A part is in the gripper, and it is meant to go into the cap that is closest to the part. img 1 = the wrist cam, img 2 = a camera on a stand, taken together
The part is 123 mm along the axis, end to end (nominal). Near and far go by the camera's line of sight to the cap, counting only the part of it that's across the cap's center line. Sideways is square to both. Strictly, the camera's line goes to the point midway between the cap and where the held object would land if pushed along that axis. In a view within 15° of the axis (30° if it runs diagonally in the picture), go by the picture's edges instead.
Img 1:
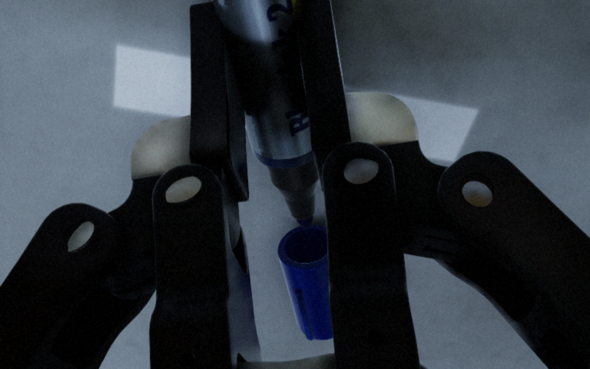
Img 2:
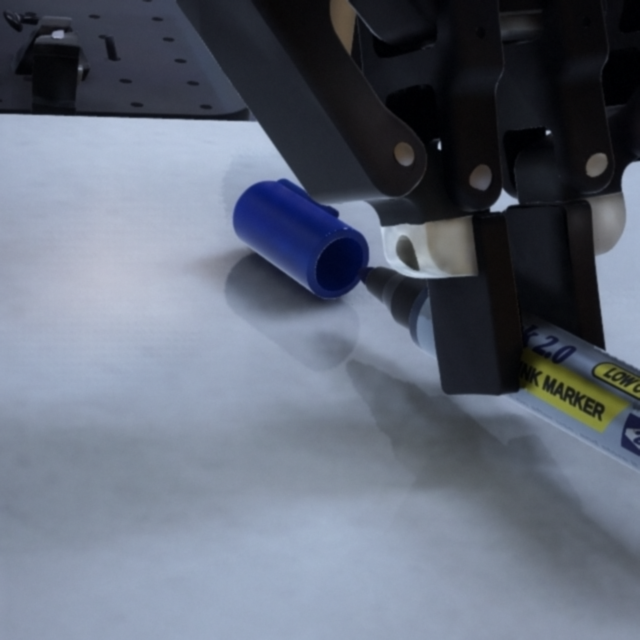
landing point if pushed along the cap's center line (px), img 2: (337, 256)
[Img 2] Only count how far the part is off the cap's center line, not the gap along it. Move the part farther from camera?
Yes
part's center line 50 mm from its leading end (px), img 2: (495, 343)
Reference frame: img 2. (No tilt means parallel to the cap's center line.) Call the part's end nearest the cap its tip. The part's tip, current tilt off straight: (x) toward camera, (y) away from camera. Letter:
y
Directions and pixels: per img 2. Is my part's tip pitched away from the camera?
Yes.
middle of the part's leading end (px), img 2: (360, 271)
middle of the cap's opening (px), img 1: (307, 245)
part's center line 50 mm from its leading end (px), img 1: (276, 78)
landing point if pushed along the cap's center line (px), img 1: (311, 250)
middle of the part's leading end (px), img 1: (306, 227)
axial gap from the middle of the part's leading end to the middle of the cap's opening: 9.2 mm
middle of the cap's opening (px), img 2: (339, 264)
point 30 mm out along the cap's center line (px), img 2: (416, 315)
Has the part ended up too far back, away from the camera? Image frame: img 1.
No
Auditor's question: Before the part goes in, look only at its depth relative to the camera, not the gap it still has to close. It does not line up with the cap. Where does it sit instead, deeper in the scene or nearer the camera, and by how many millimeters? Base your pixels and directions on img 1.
Nearer the camera, 2.4 mm
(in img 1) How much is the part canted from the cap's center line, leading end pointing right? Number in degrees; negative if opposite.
0
